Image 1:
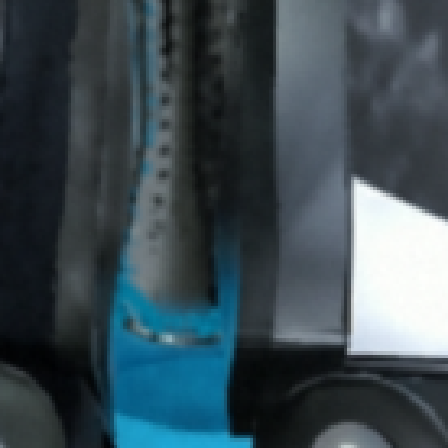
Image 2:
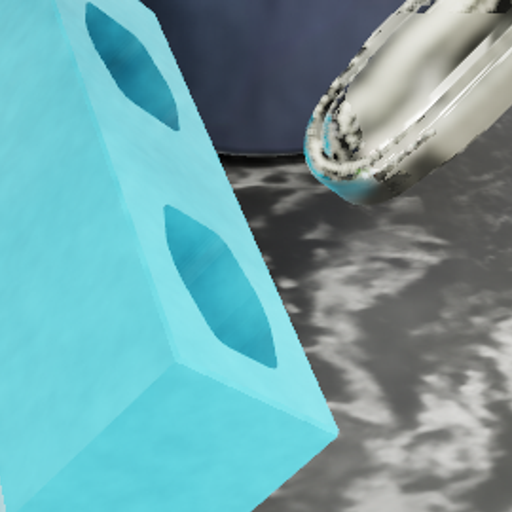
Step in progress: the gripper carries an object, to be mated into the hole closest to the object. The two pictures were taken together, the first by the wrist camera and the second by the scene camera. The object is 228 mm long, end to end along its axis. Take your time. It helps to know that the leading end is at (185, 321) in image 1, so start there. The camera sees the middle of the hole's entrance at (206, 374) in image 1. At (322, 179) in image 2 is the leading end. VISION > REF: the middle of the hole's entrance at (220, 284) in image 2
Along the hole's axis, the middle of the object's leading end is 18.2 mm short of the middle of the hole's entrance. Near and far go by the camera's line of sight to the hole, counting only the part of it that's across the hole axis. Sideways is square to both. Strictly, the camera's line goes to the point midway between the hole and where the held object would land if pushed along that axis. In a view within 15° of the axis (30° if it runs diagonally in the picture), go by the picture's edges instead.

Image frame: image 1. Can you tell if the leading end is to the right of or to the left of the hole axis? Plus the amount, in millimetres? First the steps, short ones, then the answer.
Leading end at (185, 321), hole at (206, 374)
Gap along the axis ≈ 18.2 mm
Pushed straight in, it lands at (186, 363)
Its miss has a component of 19.7 px left
Scale that way ≈ 7.55 px/mm
Offset = 19.7 / 7.55 = 2.6 mm
Final answer: left, 2.6 mm
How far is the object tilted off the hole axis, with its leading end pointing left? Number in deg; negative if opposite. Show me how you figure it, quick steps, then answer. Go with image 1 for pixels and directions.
Leading end at (185, 321)
50 mm back along its center line: (185, 162)
If it were straight, that would be at (180, 165)
The difference has a component of 4.7 px right
At about 10.0 px/mm, that's 4.7 / 10.0 = 0.5 mm
Its tail end leans asin(0.5 / 50) = 1° that way, so its leading end points left
Final answer: 1
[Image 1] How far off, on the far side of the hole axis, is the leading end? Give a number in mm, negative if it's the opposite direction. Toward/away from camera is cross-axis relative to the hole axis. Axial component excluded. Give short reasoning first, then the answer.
Image 1: leading end at (185, 321), hole at (206, 374)
Image 2: leading end at (322, 179), hole at (220, 284)
Let g be the gap along the axis, d the offset away from image 1's camera, and s the offset to the right in image 1
s ≈ -2.6 mm
In image 1 it looks 6.5 mm out along the axis: 0.28 g + 0.96 d + 0.02 s = 6.5
In image 2 it looks 18.0 mm out along the axis: 0.93 g + 0.24 d - 0.27 s = 18.0
Solving: g = 18.2 mm, d = 1.5 mm
Final answer: 1.5
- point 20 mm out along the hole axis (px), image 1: (206, 328)
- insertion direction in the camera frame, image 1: [0.02, 0.50, 0.87]
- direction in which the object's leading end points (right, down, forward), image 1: [0.01, 0.51, 0.86]
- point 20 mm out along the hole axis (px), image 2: (332, 176)
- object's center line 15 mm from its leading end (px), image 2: (411, 95)
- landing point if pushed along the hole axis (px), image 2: (222, 275)
